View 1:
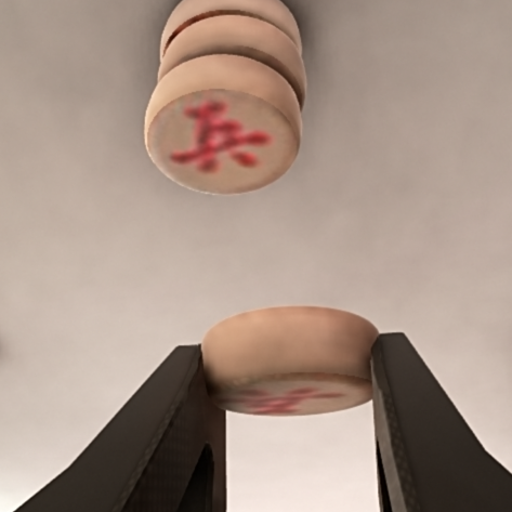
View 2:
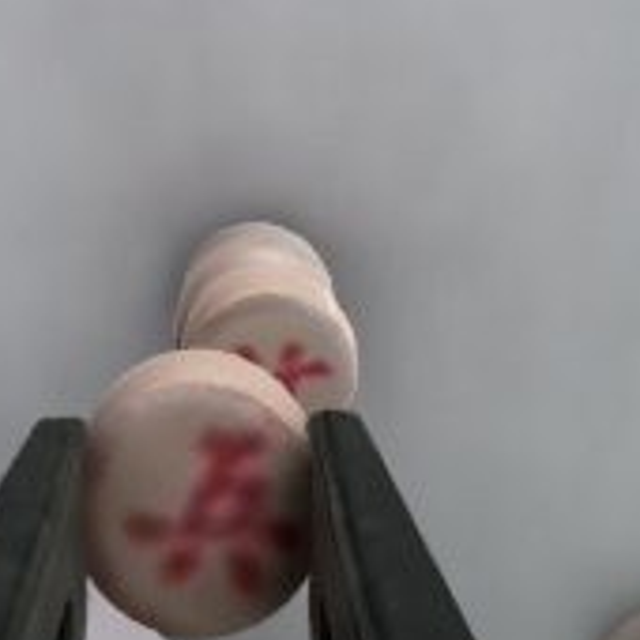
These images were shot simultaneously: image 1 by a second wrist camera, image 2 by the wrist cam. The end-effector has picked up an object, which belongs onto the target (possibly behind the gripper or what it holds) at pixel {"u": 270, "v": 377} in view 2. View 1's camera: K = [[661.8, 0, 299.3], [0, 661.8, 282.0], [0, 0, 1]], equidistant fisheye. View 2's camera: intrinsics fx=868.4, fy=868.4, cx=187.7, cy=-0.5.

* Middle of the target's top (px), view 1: (221, 148)
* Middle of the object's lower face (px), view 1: (290, 333)
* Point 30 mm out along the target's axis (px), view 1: (209, 304)
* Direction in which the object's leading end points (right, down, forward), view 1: [-0.04, -0.92, 0.40]
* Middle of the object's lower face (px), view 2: (198, 463)
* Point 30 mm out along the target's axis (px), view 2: (291, 530)
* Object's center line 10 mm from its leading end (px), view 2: (196, 514)
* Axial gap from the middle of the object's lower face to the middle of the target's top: 30.6 mm
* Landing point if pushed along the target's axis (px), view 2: (199, 322)
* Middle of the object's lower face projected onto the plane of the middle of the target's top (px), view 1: (289, 178)
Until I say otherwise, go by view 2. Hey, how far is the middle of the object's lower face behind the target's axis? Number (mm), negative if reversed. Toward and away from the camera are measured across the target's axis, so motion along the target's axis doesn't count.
-9.3
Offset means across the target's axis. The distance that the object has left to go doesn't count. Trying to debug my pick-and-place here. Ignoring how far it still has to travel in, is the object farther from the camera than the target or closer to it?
Closer
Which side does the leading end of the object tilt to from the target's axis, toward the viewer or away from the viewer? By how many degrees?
Away, 10°
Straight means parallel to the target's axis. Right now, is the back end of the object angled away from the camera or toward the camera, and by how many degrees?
Toward the camera, 10 degrees
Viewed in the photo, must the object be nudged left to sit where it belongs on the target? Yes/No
No
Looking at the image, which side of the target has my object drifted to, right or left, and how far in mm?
Left, 9.8 mm
